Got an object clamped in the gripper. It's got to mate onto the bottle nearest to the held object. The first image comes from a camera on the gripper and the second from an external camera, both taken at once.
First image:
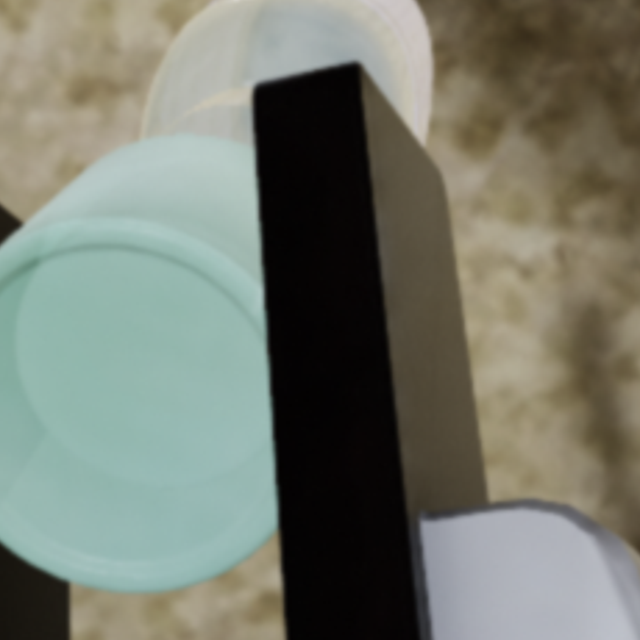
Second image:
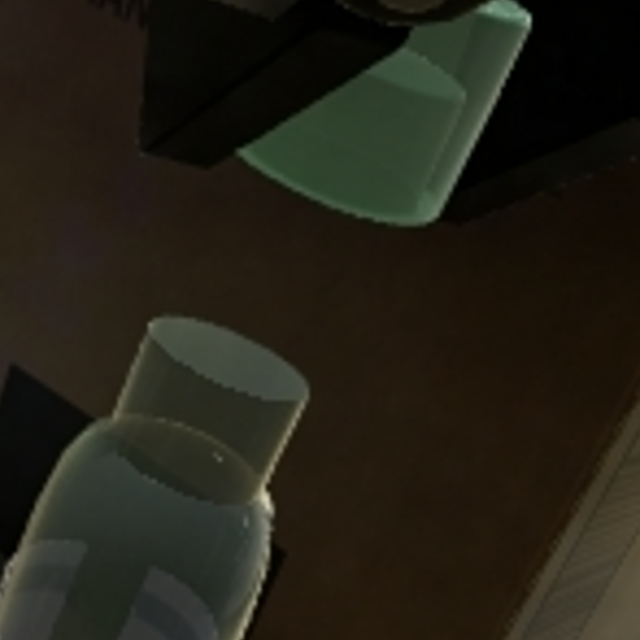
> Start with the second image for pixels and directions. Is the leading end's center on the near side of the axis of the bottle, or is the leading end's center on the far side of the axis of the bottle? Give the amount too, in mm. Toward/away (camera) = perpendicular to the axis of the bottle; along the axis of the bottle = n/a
Near side, 1.1 mm
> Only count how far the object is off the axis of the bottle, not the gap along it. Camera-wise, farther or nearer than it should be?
Nearer
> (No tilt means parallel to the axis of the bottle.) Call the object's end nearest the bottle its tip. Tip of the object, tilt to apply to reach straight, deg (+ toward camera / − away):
8°
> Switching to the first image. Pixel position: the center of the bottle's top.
(233, 211)
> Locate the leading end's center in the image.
(196, 290)
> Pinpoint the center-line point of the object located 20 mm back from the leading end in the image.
(118, 409)
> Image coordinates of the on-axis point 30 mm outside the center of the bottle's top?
(163, 296)
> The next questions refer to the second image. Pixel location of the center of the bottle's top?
(230, 357)
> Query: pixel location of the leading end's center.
(328, 167)
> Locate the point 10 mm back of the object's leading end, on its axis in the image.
(367, 72)
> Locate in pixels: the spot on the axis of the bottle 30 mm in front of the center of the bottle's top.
(347, 94)
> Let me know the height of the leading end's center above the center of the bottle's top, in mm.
22.9 mm
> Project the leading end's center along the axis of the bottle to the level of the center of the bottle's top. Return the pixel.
(240, 365)
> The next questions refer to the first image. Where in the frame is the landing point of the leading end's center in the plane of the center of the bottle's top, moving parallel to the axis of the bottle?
(244, 226)
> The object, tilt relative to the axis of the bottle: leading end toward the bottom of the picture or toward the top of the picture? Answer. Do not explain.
Up
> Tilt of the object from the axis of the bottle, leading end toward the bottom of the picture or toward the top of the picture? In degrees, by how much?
Up, 7 degrees
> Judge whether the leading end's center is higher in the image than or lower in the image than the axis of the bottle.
Lower
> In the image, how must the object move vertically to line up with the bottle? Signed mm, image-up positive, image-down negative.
+1.4 mm
